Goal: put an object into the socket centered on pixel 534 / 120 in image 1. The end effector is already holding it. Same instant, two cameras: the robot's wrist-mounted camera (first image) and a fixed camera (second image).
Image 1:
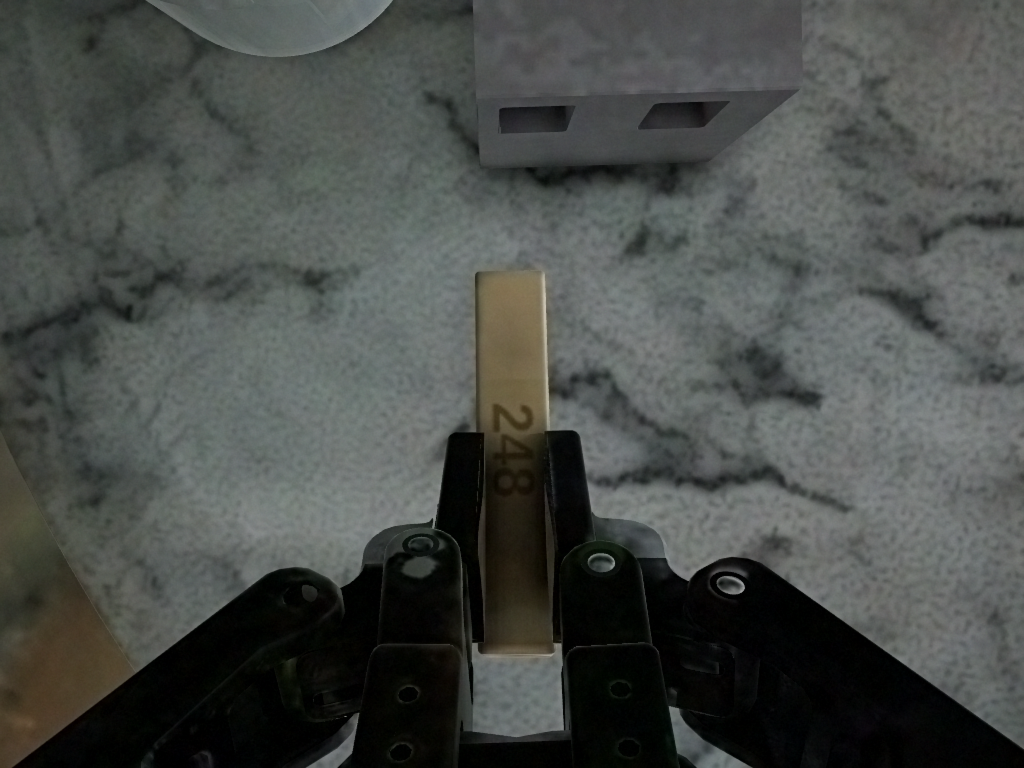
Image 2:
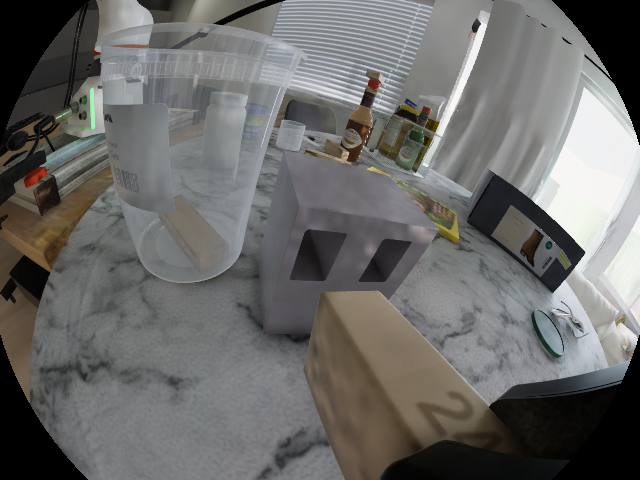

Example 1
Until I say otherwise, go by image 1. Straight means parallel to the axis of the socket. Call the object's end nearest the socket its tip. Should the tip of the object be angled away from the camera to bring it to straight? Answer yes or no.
no

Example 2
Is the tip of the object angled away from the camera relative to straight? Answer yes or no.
yes

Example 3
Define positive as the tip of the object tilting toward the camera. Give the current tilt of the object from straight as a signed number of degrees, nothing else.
-20

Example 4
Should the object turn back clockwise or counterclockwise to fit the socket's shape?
clockwise

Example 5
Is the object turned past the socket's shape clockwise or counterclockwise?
counterclockwise

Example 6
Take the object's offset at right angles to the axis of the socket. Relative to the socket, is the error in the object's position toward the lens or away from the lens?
Toward the lens

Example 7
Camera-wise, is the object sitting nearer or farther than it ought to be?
nearer

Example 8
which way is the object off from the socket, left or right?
left

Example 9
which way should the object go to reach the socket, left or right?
right

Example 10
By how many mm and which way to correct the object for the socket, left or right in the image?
6.5 mm right
